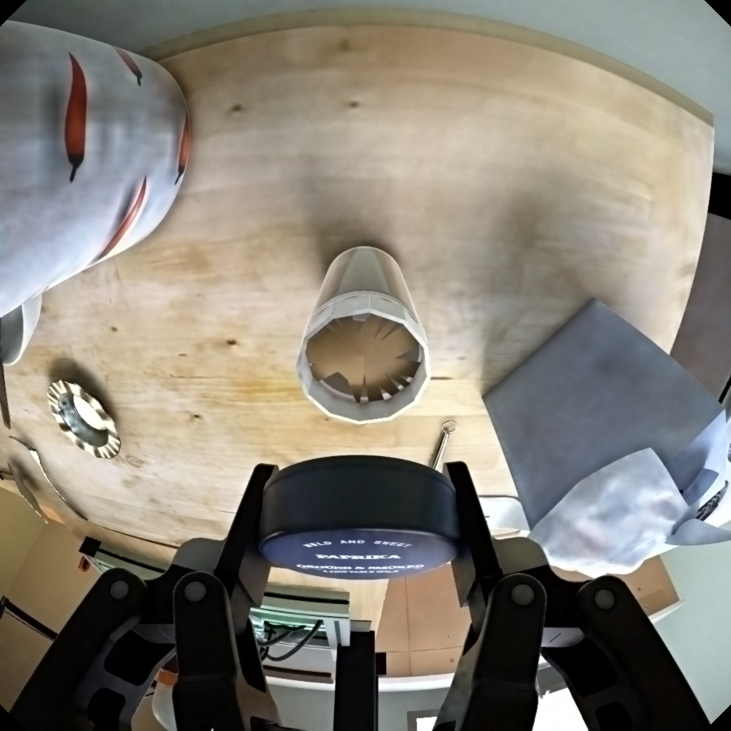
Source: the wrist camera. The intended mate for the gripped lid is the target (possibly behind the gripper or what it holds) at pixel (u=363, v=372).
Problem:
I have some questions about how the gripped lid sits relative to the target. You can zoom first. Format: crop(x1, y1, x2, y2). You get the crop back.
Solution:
crop(180, 230, 540, 590)
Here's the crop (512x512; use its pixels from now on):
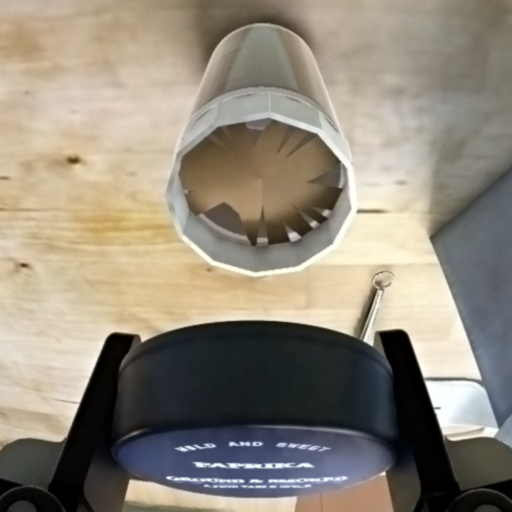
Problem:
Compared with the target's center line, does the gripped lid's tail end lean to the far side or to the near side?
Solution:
far side
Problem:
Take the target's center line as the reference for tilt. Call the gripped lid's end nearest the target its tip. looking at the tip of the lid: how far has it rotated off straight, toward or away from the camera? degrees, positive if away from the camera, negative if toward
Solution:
-11°
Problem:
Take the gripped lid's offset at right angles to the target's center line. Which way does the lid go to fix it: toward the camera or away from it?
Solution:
Toward the camera, 16 mm.
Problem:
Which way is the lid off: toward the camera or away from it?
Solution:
Away from the camera, 16 mm.
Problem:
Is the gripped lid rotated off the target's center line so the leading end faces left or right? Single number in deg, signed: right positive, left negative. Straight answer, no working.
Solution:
-1
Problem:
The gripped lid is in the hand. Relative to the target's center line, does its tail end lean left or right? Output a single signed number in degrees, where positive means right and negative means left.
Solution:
1
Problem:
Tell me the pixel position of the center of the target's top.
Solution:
(261, 203)
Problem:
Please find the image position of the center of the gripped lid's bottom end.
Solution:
(255, 391)
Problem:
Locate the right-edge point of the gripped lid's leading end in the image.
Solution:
(388, 388)
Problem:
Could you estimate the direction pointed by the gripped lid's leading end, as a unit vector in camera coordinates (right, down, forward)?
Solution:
[0.00, -0.68, 0.74]
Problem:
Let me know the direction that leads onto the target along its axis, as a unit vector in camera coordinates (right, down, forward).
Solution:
[0.01, -0.52, 0.85]
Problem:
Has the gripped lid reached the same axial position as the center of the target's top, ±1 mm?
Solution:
no
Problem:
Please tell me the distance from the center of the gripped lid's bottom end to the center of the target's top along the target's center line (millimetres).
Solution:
41 mm
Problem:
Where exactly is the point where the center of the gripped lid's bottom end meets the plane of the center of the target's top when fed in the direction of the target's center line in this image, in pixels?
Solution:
(259, 256)
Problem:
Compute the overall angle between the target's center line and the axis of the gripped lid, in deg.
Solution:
11°
